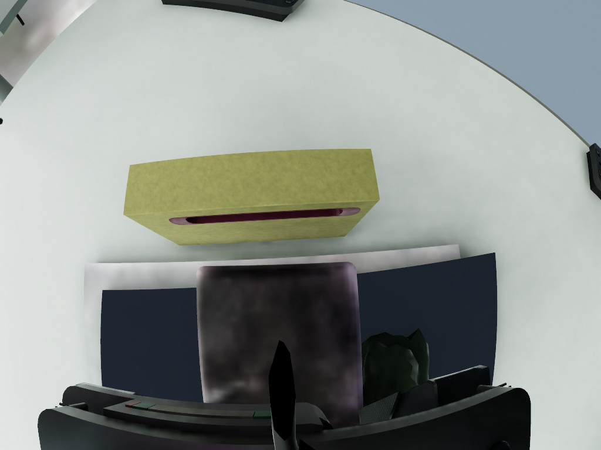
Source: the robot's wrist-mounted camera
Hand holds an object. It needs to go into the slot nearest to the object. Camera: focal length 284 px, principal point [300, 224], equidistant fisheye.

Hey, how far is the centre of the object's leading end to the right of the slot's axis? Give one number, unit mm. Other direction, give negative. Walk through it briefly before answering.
Leading end at [275, 264], slot at [263, 216]
Gap along the axis ≈ 23.8 mm
Pushed straight in, it lands at [273, 215]
Its miss has a component of 10.0 px right
Scale that way ≈ 2.06 px/mm
Offset = 10.0 / 2.06 = 4.9 mm
Answer: 4.9
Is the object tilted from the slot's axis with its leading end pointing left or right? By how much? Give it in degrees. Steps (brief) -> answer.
Leading end at [275, 264]
30 mm back along its center line: [278, 328]
If it were straight, that would be at [279, 328]
The difference has a component of 1.3 px left
At about 2.18 px/mm, that's 1.3 / 2.18 = 0.6 mm
Its back end leans asin(0.6 / 30) = 1° that way, so its leading end points right
Answer: 1° right
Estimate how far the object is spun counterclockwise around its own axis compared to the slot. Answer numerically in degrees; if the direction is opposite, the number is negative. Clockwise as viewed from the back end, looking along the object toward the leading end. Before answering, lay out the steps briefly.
Across its leading end, its midline runs from [199, 266] to [352, 261]
Matched to the slot, that would run from [199, 266] to [352, 260]
So it's rolled about 2° clockwise
Answer: -2
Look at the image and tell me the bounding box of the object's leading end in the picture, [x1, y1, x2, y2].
[196, 260, 354, 267]
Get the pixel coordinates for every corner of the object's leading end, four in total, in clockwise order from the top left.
[196, 265], [354, 260], [350, 262], [201, 267]
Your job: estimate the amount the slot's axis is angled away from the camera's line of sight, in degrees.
74
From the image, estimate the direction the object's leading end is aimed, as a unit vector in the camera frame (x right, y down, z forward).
[-0.05, -0.97, 0.25]
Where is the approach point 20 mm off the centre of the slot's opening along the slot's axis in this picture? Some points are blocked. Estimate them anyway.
[265, 257]
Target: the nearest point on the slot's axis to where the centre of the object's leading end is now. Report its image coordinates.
[265, 265]
